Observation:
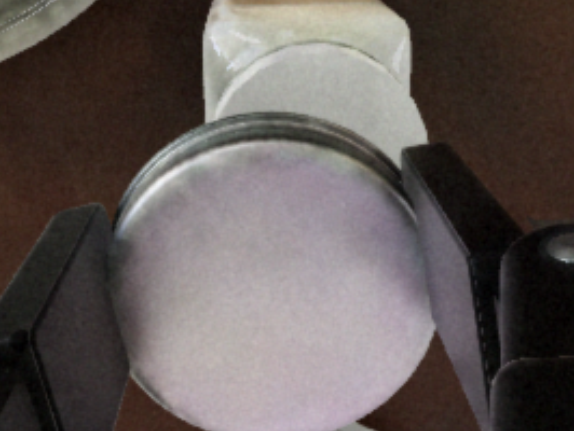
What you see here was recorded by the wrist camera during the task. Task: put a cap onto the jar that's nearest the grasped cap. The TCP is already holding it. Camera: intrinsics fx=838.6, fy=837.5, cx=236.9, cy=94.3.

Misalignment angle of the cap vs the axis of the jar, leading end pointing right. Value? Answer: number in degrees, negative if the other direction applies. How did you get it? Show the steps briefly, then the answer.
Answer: Leading end at (269, 263)
10 mm back along its center line: (270, 299)
If it were straight, that would be at (271, 297)
The difference has a component of 1.7 px left
At about 7.87 px/mm, that's 1.7 / 7.87 = 0.2 mm
Its back end leans asin(0.2 / 10) = 1° that way, so its leading end points right
Answer: 1

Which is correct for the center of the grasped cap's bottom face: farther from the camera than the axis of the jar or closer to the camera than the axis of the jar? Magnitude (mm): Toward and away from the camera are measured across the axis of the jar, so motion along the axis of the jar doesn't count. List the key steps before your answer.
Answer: Leading end at (269, 263), jar at (318, 160)
Gap along the axis ≈ 32.8 mm
Pushed straight on, it lands at (263, 181)
Its miss has a component of 11.4 px farther from the camera
Scale that way ≈ 5.38 px/mm
Offset = 11.4 / 5.38 = 2.1 mm
Answer: 2.1 mm farther

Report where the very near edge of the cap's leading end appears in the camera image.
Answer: (241, 110)

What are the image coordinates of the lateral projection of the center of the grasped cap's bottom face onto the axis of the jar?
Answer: (340, 237)
